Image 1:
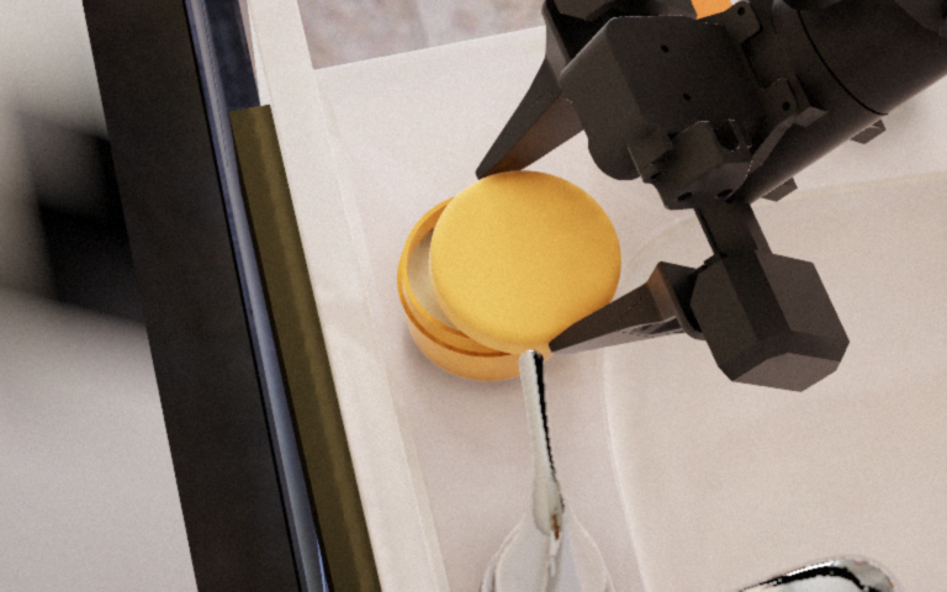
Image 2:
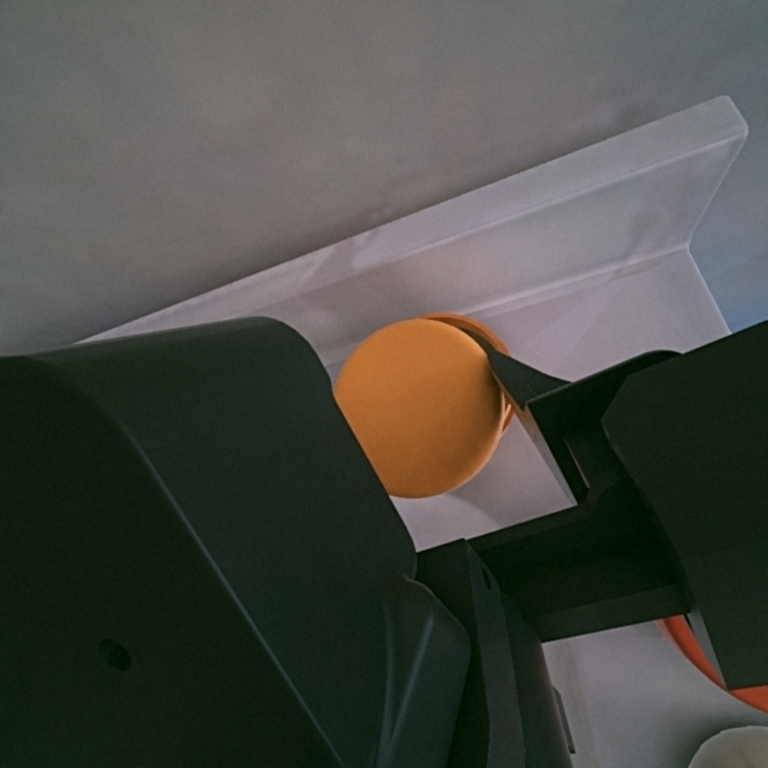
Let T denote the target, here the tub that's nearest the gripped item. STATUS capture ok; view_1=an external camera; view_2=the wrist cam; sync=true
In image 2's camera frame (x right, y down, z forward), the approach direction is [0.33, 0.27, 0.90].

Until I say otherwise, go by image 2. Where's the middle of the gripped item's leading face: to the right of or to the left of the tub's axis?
Left
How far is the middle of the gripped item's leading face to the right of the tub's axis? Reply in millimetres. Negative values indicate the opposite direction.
-6.6
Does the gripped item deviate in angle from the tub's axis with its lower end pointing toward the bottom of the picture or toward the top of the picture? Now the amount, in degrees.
Up, 4 degrees
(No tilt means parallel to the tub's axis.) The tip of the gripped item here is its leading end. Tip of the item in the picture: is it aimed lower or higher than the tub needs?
higher
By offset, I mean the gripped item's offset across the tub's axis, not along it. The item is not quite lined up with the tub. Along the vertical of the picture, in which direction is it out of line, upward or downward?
Downward
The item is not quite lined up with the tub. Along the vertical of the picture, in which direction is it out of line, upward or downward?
Downward
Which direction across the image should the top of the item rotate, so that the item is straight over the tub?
Right
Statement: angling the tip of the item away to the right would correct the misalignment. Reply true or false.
false
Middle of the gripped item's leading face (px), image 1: (523, 267)
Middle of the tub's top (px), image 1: (488, 264)
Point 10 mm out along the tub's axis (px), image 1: (487, 250)
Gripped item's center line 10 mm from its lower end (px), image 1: (526, 256)
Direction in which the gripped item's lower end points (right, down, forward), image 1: [-0.07, 0.41, 0.91]
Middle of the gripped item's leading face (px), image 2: (416, 408)
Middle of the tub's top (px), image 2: (434, 381)
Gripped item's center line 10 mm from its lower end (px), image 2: (407, 405)
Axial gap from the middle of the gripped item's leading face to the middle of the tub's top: 7.1 mm
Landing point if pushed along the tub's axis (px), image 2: (420, 411)
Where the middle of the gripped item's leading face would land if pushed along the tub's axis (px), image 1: (523, 276)
